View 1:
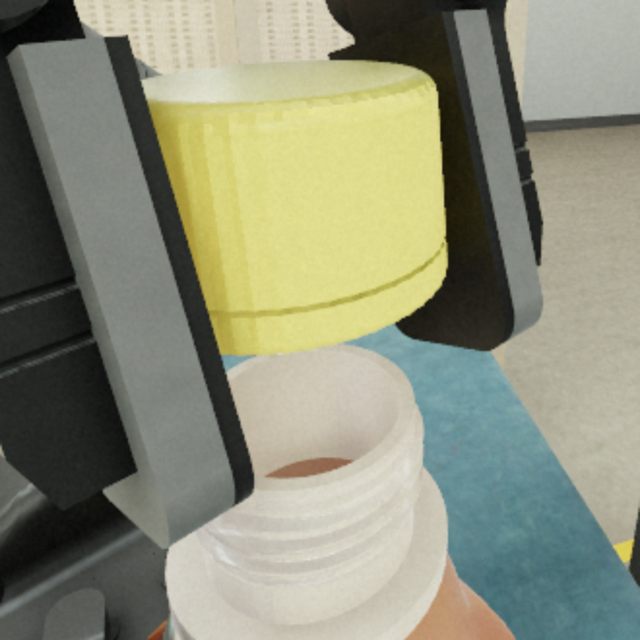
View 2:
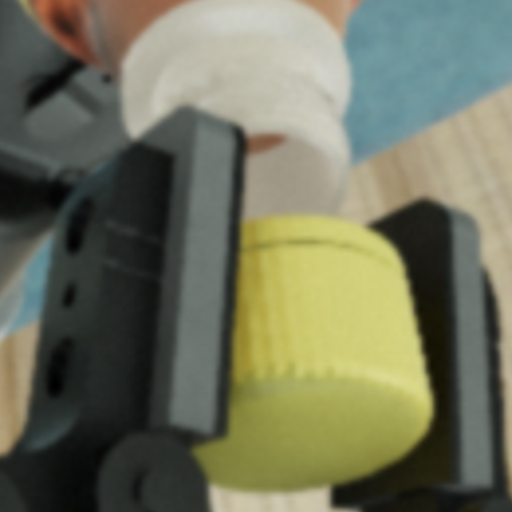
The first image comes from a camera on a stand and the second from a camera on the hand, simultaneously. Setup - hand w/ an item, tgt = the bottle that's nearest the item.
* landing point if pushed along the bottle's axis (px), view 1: (309, 405)
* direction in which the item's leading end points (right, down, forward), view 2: [-0.11, -0.69, 0.72]
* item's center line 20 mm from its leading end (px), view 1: (279, 91)
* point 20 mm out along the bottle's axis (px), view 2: (283, 313)

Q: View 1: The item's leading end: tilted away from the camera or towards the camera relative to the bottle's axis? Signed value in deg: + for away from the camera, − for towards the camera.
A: -5
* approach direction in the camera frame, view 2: [-0.17, -0.62, 0.76]
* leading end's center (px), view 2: (278, 288)

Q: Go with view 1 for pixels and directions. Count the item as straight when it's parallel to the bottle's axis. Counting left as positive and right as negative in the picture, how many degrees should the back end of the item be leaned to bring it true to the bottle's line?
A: -3°

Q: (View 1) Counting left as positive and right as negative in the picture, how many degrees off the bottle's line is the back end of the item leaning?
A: 3°
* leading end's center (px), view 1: (301, 279)
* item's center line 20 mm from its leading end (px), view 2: (298, 434)
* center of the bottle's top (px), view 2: (257, 193)

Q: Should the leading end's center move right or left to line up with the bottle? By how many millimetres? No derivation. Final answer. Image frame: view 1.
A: 0 mm
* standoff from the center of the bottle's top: 16 mm
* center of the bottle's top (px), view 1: (306, 405)
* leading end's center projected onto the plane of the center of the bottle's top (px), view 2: (257, 191)
